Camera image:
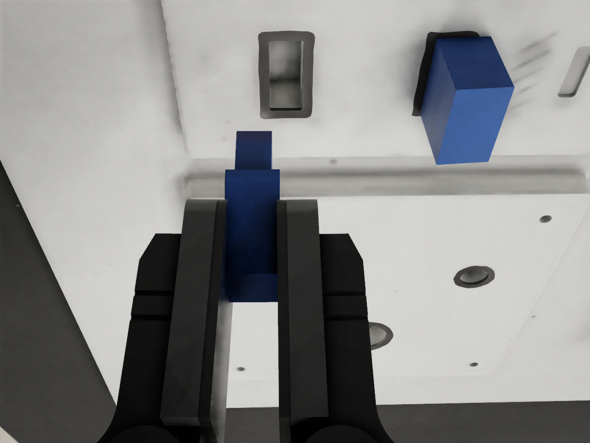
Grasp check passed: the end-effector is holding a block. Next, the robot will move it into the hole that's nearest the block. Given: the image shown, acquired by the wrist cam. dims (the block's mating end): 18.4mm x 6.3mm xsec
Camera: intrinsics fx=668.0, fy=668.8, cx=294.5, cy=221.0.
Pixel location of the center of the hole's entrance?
[286, 77]

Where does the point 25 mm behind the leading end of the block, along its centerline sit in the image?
[253, 279]

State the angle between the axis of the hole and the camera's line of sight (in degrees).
39°

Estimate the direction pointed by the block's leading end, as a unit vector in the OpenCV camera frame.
[-0.01, -0.82, 0.57]

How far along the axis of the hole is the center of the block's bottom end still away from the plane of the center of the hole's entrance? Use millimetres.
29.0 mm

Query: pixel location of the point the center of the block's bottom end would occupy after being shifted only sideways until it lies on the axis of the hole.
[289, 175]

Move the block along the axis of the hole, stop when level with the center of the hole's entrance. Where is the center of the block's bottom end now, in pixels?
[257, 66]

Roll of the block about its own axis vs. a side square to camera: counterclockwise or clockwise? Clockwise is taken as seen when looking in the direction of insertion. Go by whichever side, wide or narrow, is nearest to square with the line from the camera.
counterclockwise

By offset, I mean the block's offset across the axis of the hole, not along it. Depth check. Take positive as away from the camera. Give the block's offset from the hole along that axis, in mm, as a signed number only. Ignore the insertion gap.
-3.1

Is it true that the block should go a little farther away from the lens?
Yes

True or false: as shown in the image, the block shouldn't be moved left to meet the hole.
True

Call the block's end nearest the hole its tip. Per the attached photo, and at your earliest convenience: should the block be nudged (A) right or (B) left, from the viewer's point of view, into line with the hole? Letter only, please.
A

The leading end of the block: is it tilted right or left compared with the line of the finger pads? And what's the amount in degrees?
0°

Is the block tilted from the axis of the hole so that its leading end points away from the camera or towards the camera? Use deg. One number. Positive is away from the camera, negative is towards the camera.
-4

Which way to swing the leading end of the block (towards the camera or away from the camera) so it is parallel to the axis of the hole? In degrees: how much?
away, 4°
